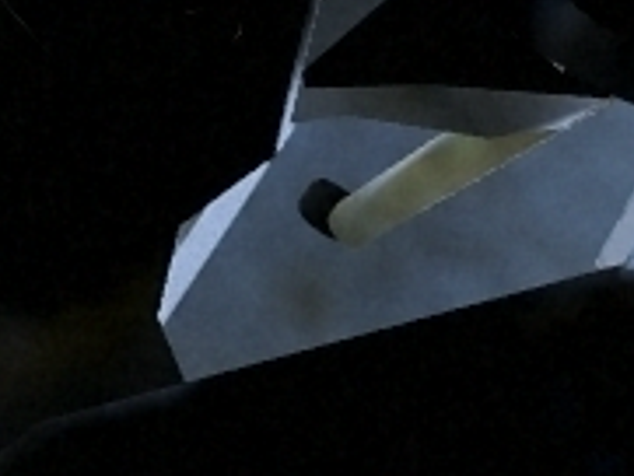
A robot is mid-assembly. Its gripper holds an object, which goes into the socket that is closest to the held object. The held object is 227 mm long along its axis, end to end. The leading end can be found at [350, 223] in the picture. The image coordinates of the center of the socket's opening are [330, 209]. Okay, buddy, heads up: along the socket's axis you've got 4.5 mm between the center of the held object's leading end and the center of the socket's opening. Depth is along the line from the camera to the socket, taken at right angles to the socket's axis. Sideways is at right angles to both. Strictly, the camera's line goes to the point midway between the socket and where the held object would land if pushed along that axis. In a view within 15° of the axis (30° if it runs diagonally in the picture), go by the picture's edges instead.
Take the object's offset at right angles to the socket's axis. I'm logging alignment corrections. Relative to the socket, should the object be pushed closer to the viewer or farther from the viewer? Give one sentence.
It should be pushed farther from the viewer.
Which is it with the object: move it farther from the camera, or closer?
Move it farther from the camera, 3.3 mm.
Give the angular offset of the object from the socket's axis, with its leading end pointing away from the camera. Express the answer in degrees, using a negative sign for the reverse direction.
6
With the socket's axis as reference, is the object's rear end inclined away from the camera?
No
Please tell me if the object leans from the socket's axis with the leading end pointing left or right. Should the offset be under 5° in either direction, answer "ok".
Left
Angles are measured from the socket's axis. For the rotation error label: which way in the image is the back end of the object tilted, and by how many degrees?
Right, 10°
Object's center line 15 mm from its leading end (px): [436, 170]
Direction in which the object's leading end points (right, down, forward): [-0.46, 0.33, 0.83]
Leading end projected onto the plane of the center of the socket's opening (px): [330, 247]
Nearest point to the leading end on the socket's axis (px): [351, 185]
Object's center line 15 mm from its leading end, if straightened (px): [424, 139]
